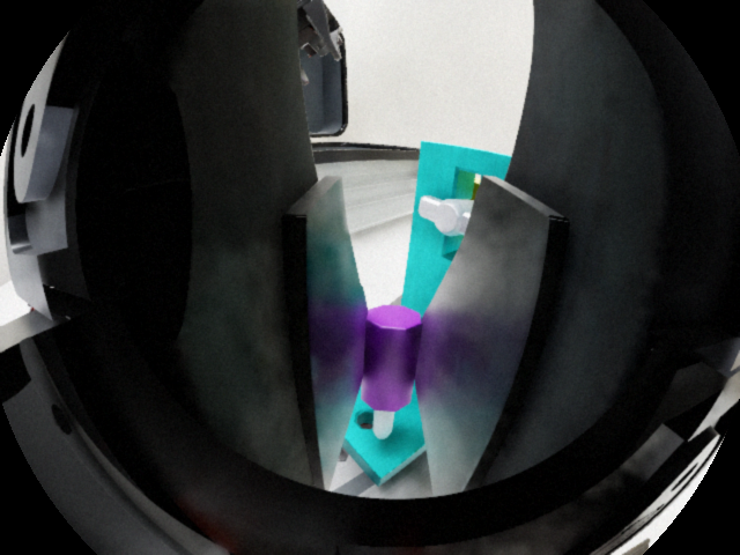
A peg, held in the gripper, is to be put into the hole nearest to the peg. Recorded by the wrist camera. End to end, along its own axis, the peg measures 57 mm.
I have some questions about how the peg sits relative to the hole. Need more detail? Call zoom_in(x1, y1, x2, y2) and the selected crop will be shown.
zoom_in(300, 360, 420, 480)
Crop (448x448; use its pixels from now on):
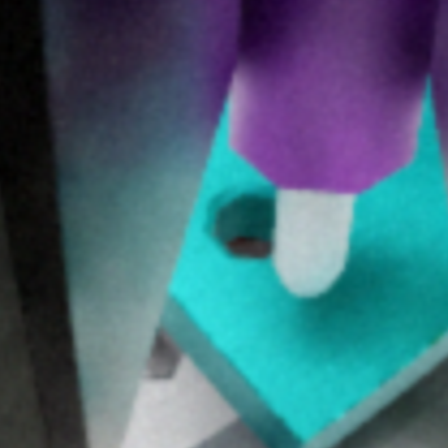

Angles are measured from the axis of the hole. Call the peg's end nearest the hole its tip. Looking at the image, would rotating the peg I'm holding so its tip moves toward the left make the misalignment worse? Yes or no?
No

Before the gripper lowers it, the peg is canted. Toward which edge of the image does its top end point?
Left

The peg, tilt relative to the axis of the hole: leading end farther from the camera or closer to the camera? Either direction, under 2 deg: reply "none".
Closer

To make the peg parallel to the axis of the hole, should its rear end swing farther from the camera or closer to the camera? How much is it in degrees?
Closer, 13 deg

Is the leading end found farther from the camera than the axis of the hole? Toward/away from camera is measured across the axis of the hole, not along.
No

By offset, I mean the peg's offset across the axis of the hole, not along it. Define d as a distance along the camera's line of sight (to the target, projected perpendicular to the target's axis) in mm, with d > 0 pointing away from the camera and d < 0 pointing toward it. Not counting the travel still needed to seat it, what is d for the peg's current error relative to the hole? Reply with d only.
-8.7
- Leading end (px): (306, 281)
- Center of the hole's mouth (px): (253, 221)
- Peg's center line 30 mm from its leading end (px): (327, 84)
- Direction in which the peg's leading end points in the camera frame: [-0.04, 0.96, 0.28]
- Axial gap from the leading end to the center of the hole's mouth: 2.6 mm
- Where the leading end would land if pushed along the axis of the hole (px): (304, 290)
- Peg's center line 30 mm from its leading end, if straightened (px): (336, 137)
